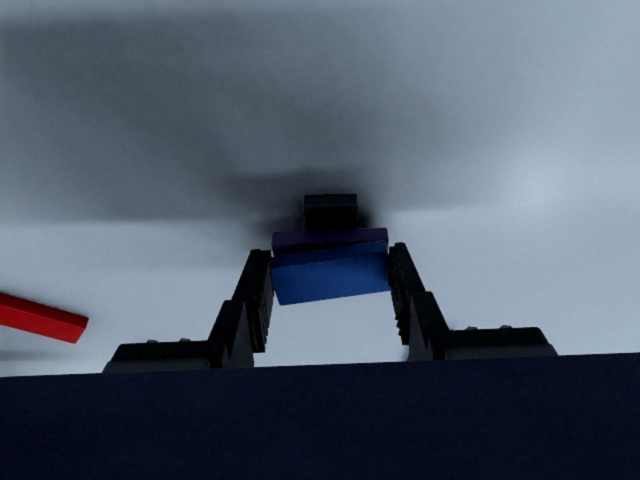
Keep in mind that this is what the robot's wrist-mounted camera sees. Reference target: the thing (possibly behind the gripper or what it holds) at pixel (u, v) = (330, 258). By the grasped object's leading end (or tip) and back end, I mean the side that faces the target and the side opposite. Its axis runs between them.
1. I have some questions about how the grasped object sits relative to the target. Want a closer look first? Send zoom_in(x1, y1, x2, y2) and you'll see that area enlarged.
zoom_in(220, 190, 420, 390)
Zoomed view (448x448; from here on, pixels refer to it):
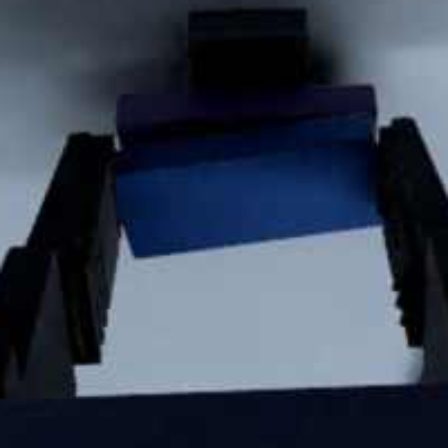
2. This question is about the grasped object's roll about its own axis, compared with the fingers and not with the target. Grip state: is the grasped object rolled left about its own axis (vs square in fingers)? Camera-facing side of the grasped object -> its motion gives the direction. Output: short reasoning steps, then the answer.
Across its leading end, its midline runs from [122, 192] to [376, 156]
Square in the fingers, that would run from [119, 180] to [377, 168]
So it's rolled about 7° left
Final answer: yes
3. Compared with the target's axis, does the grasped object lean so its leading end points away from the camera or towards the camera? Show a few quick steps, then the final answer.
Leading end at [247, 174]
10 mm back along its center line: [249, 216]
If it were straight, that would be at [249, 225]
The difference has a component of 7.7 px towards the camera
At about 3.52 px/mm, that's 7.7 / 3.52 = 2.2 mm
Its back end leans asin(2.2 / 10) = 13° that way, so its leading end points away from the camera
Final answer: away
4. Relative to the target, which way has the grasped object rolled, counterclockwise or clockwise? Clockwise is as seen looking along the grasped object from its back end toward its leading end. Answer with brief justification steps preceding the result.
Across its leading end, its midline runs from [122, 192] to [376, 156]
Matched to the target, that would run from [119, 180] to [377, 169]
So it's rolled about 8° counterclockwise
Final answer: counterclockwise
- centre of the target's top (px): [247, 154]
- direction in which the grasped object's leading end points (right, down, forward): [0.00, -0.61, 0.79]
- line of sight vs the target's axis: 53 degrees
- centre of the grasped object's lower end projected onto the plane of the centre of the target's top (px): [247, 154]
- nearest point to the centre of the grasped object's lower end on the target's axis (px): [248, 174]
